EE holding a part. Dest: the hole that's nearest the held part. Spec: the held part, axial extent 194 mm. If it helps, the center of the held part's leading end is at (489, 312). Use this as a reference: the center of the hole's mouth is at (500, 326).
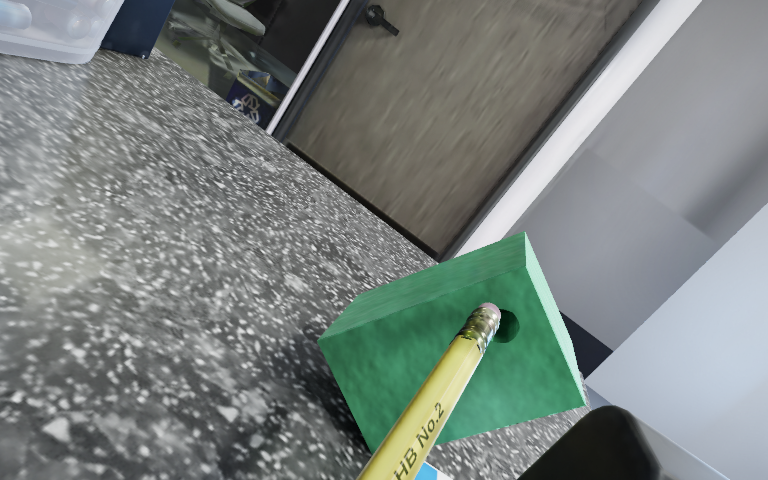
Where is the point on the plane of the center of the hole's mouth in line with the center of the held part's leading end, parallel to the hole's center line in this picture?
(490, 306)
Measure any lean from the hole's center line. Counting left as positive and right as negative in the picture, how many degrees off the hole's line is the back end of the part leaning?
11°
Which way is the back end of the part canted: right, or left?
It's canted left.
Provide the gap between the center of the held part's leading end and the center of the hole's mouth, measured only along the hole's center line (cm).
0.4 cm
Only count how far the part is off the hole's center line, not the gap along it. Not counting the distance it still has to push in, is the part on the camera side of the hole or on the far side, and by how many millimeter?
On the camera side, 5 mm.
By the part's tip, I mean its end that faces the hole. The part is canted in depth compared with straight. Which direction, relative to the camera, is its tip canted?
Toward the camera
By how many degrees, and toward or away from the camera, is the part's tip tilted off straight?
6 degrees, toward the camera.
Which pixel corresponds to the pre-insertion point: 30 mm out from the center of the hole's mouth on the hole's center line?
(495, 381)
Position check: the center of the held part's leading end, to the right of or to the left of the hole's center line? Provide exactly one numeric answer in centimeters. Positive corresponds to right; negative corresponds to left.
-0.3
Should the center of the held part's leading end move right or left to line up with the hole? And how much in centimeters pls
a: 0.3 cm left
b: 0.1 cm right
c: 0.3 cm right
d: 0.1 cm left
c
